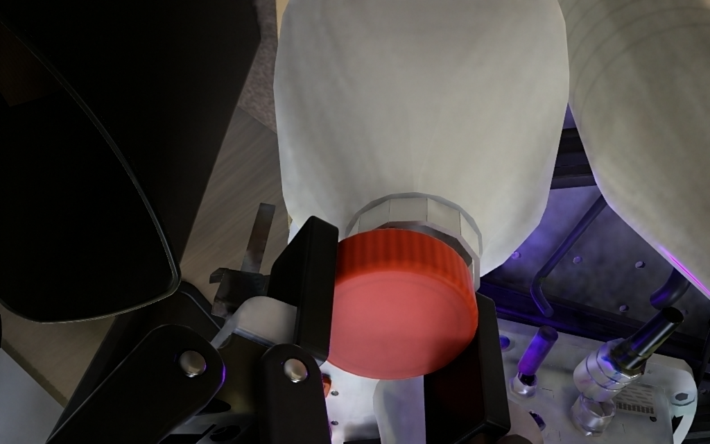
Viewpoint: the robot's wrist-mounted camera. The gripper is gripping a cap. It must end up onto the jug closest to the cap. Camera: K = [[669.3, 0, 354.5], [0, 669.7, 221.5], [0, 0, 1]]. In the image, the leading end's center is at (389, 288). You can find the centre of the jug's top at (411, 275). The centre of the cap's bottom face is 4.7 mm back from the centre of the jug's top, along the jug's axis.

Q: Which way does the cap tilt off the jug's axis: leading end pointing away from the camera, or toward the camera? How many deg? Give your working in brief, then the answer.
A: If it were straight, the cap would be seen about 43° from end-on
It's seen about 45° from end-on
Its tail end leans 45 - 43 = 2° away from the camera, so its leading end points toward the camera
=> 2° toward
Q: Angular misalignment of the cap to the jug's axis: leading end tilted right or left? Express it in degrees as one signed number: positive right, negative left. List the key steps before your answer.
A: Leading end at (389, 288)
10 mm back along its center line: (390, 319)
If it were straight, that would be at (387, 317)
The difference has a component of 3.3 px right
At about 4.34 px/mm, that's 3.3 / 4.34 = 0.8 mm
Its tail end leans asin(0.8 / 10) = 5° that way, so its leading end points left
=> -5
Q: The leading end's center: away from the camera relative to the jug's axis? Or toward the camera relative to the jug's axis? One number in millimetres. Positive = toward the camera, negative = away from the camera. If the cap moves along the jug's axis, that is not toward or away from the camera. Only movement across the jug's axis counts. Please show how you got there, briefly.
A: Leading end at (389, 288), jug at (411, 275)
Gap along the axis ≈ 4.7 mm
Pushed straight on, it lands at (390, 275)
Its miss has a component of 1.2 px away from the camera
Scale that way ≈ 3.03 px/mm
Offset = 1.2 / 3.03 = 0.4 mm
=> -0.4
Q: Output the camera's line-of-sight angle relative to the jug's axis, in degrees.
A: 42
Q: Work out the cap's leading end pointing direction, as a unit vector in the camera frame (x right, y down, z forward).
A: [0.01, -0.64, 0.77]
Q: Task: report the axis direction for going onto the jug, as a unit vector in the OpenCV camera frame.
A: [0.09, -0.60, 0.79]
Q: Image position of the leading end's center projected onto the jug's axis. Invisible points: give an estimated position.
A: (411, 288)
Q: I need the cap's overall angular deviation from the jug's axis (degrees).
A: 5
